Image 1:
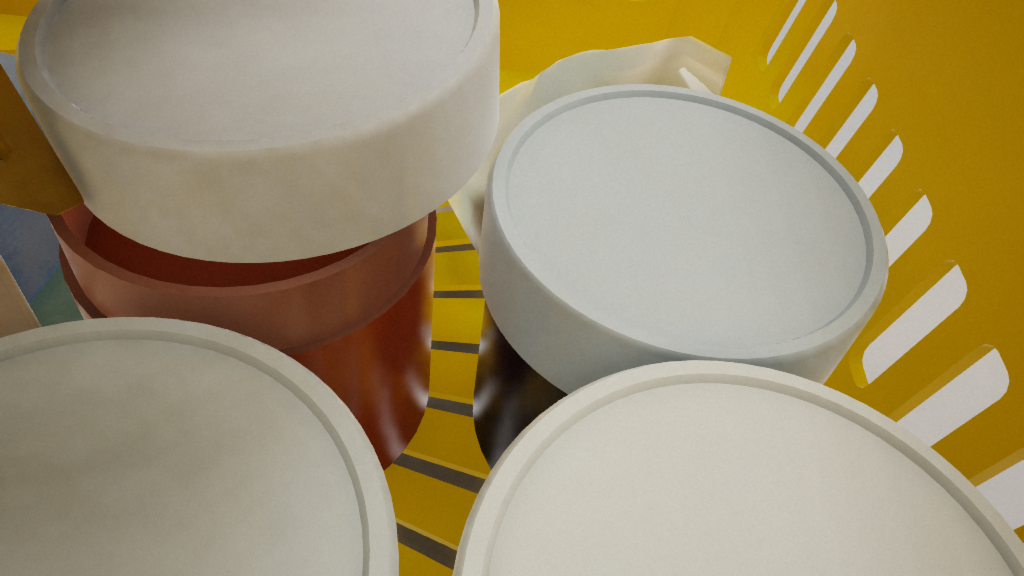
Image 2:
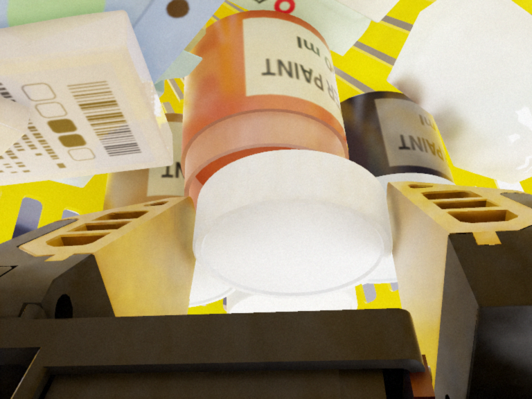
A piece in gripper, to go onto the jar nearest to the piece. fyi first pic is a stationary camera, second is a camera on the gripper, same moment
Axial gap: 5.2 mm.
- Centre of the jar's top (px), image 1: (245, 156)
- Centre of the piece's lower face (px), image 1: (290, 112)
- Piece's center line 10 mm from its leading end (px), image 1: (275, 44)
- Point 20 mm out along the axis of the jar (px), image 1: (219, 18)
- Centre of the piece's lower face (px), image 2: (291, 210)
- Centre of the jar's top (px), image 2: (267, 195)
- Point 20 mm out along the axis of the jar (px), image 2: (271, 256)
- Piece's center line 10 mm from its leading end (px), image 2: (291, 240)
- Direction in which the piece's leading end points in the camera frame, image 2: [0.02, -0.81, 0.59]
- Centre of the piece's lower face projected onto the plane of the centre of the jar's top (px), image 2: (289, 196)
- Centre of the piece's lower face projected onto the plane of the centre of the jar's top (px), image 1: (294, 144)
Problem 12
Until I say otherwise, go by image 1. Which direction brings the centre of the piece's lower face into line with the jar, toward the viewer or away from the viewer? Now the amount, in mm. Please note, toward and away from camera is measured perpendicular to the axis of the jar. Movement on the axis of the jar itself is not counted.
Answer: 2 mm toward
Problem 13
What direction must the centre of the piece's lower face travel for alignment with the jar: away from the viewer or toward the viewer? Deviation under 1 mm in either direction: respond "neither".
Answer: Toward
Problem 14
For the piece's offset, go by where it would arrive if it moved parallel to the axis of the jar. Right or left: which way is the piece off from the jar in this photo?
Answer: It's off to the right.
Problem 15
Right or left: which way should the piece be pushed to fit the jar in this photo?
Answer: It should be pushed to the left.
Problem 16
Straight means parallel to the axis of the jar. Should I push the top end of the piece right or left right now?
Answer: Right
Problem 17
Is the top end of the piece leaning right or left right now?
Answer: Left
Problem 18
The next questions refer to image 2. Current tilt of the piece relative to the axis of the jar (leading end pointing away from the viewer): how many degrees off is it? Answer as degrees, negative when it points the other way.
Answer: 3.0
